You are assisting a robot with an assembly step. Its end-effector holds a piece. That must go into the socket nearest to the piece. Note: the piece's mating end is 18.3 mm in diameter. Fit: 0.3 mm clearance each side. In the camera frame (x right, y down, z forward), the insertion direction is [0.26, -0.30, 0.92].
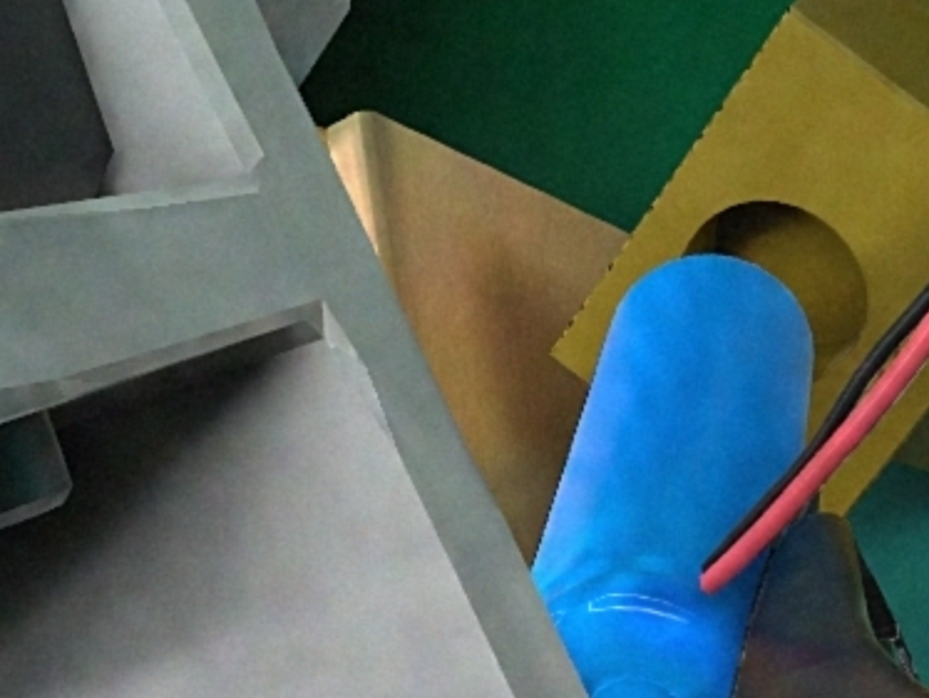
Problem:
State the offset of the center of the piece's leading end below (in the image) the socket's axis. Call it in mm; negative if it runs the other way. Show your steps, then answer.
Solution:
Leading end at [711, 347], socket at [771, 295]
Gap along the axis ≈ 18.1 mm
Pushed straight in, it lands at [771, 276]
Its miss has a component of 18.0 px toward the top of the picture
Scale that way ≈ 9.77 px/mm
Offset = 18.0 / 9.77 = 1.8 mm
So: -1.8
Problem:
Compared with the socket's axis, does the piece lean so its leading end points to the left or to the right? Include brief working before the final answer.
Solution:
Leading end at [711, 347]
50 mm back along its center line: [656, 609]
If it were straight, that would be at [491, 606]
The difference has a component of 159.3 px to the right
At about 13.39 px/mm, that's 159.3 / 13.39 = 11.9 mm
Its tail end leans asin(11.9 / 50) = 14° that way, so its leading end points to the left
So: Left
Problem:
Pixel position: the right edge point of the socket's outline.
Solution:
[868, 304]
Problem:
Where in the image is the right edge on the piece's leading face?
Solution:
[814, 348]
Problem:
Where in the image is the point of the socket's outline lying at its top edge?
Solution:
[770, 200]
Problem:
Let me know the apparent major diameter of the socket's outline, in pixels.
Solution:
198 px
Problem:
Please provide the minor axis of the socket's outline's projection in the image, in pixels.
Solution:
177 px
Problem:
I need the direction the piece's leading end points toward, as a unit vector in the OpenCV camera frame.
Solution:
[0.02, -0.30, 0.95]
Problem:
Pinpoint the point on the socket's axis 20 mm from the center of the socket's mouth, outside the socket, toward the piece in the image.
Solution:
[705, 374]
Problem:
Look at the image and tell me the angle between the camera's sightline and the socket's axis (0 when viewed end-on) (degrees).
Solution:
27 degrees
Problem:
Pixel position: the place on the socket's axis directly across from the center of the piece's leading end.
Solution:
[712, 366]
